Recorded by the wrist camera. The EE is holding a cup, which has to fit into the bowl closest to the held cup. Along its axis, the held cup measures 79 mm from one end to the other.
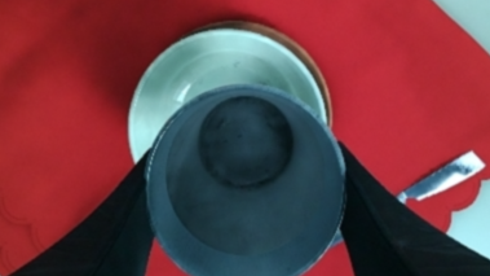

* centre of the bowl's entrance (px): (227, 129)
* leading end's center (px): (245, 141)
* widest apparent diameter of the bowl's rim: 189 px
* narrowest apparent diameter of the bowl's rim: 187 px
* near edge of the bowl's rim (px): (238, 34)
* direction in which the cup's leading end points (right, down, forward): [0.00, 0.05, 1.00]

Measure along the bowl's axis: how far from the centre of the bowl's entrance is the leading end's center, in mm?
Unclear from nearly end-on: about 0 to 17 mm. A side view would help.
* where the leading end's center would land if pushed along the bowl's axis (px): (245, 139)
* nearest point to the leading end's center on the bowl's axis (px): (227, 130)

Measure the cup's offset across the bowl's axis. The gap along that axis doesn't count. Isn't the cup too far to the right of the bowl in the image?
Yes

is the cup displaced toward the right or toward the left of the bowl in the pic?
toward the right

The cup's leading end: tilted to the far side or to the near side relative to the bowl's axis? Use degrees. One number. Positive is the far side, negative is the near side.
4

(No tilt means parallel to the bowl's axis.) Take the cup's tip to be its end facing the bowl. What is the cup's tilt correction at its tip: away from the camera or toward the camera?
The tip needs 4° toward the camera.

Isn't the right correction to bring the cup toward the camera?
Yes
